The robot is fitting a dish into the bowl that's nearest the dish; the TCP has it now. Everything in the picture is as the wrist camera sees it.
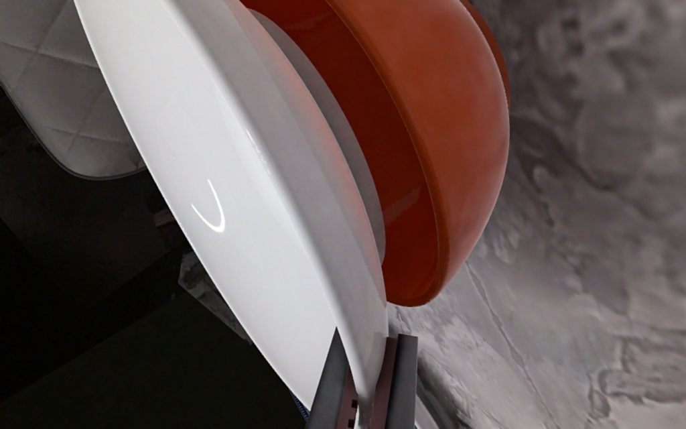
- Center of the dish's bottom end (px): x=295, y=151
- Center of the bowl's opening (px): x=311, y=142
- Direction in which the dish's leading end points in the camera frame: [0.81, -0.48, 0.34]
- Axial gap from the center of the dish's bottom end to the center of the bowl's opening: 4.0 mm
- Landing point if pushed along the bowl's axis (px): x=306, y=145
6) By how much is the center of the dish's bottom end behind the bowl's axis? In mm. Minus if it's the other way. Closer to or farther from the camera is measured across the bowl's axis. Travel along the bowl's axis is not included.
4.9
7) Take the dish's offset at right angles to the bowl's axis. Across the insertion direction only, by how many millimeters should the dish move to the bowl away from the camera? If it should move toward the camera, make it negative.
-4.9 mm
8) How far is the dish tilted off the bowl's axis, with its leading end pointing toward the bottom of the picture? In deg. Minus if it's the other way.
1.0
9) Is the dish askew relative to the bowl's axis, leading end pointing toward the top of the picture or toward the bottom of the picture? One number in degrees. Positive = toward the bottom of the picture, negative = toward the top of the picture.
1.0
